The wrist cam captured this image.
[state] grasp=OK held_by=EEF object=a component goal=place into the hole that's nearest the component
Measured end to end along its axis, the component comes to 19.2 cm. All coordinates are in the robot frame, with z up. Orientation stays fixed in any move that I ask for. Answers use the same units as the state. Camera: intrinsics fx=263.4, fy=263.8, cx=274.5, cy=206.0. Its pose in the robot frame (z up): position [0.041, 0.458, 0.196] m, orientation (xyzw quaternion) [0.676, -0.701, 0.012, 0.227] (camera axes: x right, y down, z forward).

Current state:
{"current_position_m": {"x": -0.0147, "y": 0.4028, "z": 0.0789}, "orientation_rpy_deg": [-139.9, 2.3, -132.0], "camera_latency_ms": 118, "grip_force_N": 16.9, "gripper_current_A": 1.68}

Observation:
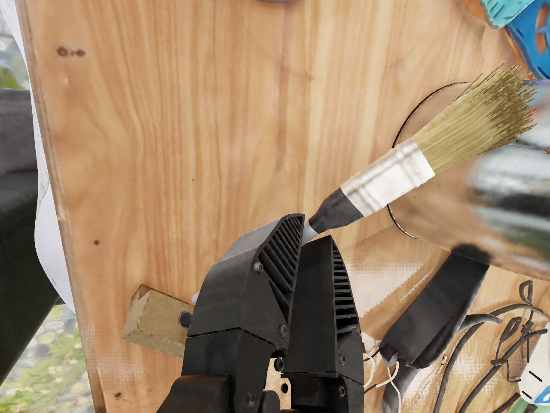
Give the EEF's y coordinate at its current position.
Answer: 0.4028 m
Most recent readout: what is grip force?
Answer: 16.9 N
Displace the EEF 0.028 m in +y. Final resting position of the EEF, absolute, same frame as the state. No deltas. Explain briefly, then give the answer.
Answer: Now at {"x": -0.0147, "y": 0.4028, "z": 0.0789}
Move by {"x": 0.0000, "y": 0.0280, "z": 0.0000}
x: -0.0147 + 0.0000 = -0.0147
y: 0.4028 + 0.0280 = 0.4308
z: 0.0789 + 0.0000 = 0.0789
Final answer: {"x": -0.0147, "y": 0.4308, "z": 0.0789}
